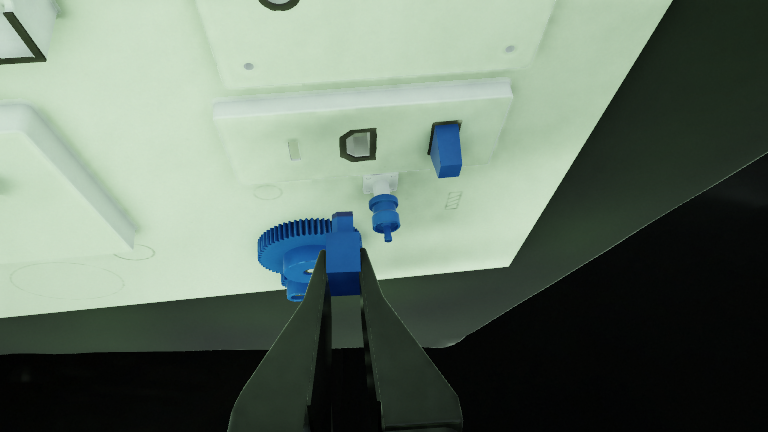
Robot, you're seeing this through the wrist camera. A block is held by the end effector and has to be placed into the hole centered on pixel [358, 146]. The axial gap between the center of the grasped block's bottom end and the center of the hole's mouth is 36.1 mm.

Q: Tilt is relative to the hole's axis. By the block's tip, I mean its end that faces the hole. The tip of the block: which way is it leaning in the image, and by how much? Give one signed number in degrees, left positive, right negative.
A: -3°
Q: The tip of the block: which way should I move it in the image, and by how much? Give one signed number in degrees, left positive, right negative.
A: 3°
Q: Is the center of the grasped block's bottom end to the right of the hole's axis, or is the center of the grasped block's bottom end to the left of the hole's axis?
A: left
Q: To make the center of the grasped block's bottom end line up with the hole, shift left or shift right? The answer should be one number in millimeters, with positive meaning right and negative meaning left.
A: 10
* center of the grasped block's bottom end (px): [342, 222]
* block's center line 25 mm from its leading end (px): [344, 281]
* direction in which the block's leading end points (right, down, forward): [-0.06, -0.85, 0.52]
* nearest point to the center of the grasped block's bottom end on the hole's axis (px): [367, 221]
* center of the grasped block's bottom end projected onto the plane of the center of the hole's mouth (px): [335, 147]
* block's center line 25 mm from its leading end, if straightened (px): [348, 282]
